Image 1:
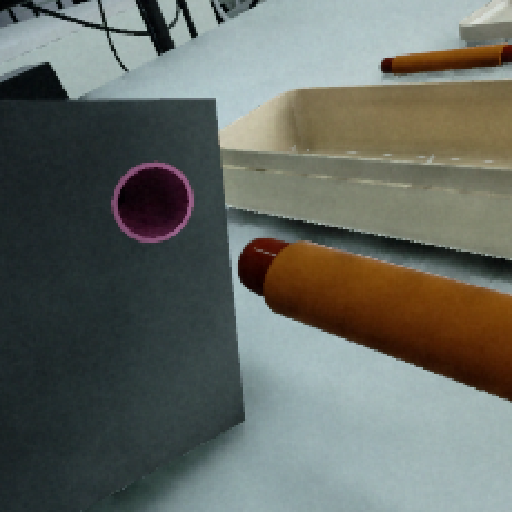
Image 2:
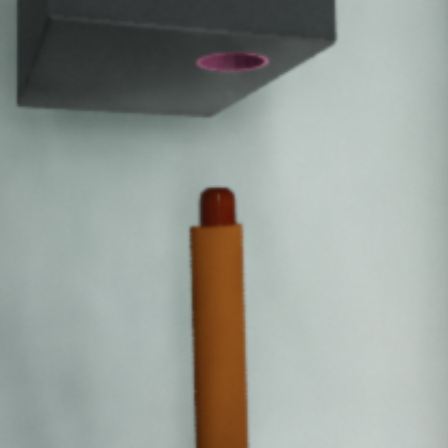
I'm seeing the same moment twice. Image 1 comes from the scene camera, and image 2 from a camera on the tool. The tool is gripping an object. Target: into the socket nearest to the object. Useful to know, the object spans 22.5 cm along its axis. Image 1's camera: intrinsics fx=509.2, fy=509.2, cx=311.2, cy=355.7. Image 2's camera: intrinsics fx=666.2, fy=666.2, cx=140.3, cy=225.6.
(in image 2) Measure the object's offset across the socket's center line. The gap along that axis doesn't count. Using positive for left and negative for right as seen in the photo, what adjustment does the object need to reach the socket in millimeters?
-3 mm
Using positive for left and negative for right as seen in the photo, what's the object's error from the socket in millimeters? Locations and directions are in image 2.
+3 mm
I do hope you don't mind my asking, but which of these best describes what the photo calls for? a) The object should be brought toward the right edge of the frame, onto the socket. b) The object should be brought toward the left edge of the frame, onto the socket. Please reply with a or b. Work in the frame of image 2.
a
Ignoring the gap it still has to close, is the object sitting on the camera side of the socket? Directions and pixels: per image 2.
No
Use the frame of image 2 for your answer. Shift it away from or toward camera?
Toward
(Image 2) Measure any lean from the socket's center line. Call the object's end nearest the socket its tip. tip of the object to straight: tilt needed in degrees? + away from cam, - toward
+3.3°
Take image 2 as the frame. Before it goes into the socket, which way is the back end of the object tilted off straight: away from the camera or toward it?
The back end is tilted 3.3° away from the camera.
